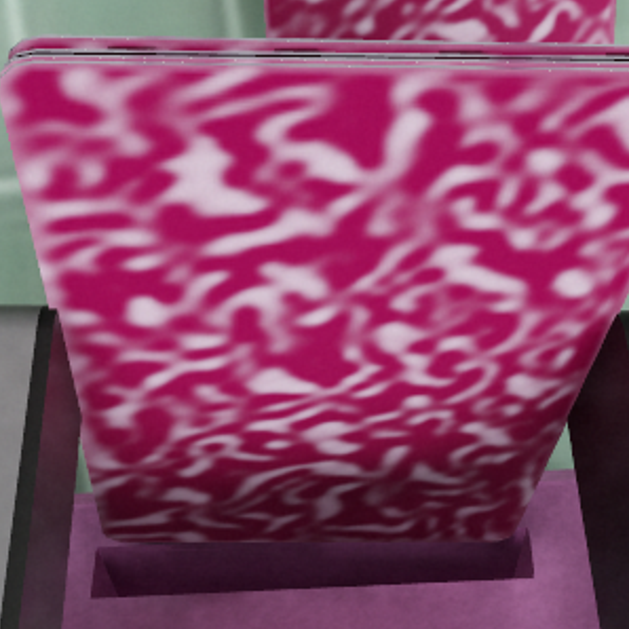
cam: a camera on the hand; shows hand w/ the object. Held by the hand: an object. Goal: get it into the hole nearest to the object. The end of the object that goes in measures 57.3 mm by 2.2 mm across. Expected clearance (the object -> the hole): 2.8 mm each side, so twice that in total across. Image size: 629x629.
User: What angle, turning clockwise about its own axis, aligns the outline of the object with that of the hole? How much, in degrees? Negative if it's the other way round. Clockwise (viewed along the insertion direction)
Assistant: -1
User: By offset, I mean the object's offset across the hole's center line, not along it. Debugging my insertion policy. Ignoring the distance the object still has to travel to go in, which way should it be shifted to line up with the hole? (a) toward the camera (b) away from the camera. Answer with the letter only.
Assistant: a
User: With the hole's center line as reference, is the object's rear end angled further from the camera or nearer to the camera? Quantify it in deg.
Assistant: 1 degree nearer
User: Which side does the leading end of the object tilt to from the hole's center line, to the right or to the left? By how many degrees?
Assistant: 5 degrees left
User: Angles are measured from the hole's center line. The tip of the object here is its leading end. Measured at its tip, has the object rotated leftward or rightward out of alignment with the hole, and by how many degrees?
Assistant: Leftward, 5°
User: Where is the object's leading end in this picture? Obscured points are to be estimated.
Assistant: (309, 535)
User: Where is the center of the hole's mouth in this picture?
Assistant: (311, 562)
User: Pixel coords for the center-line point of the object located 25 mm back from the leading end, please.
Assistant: (319, 450)
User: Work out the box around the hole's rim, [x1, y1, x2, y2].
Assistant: [90, 526, 537, 598]
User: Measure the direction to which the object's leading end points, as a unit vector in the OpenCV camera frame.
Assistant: [-0.03, 0.60, 0.80]
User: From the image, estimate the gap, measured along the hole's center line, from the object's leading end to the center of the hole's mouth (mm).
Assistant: 4.1
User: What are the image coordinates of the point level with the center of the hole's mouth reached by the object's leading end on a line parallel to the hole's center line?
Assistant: (310, 548)
